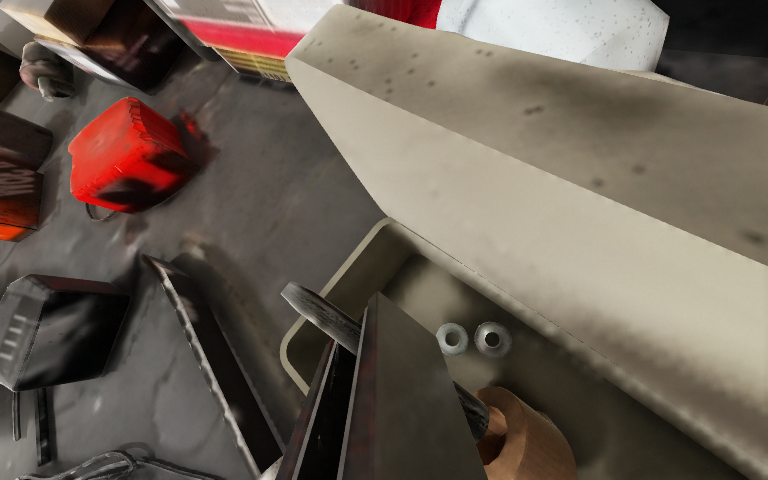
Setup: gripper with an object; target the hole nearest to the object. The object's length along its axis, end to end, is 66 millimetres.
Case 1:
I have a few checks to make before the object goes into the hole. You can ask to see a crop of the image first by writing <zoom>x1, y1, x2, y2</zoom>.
<zoom>420, 350, 550, 480</zoom>
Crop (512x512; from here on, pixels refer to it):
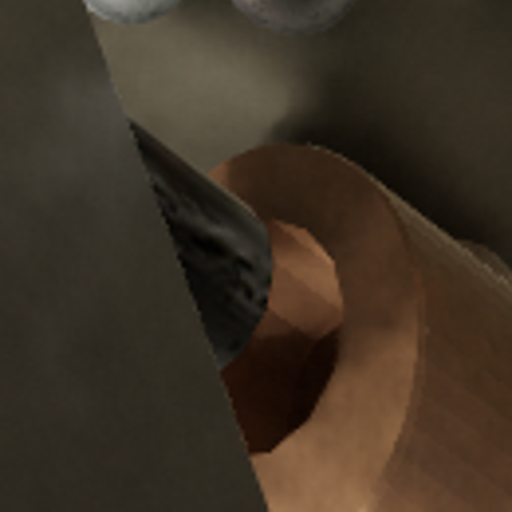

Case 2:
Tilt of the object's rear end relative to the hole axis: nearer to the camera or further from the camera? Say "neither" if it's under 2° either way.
neither

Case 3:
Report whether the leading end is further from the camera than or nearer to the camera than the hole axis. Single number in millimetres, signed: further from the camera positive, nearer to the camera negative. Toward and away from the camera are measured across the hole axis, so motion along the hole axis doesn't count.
-3.2

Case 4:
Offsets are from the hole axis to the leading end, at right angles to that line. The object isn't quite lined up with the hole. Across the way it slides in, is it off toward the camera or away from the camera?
toward
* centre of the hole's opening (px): (250, 331)
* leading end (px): (202, 287)
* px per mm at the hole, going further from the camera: 10.3
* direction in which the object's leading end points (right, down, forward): [0.77, 0.62, 0.12]
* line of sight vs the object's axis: 51°
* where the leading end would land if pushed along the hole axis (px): (281, 345)
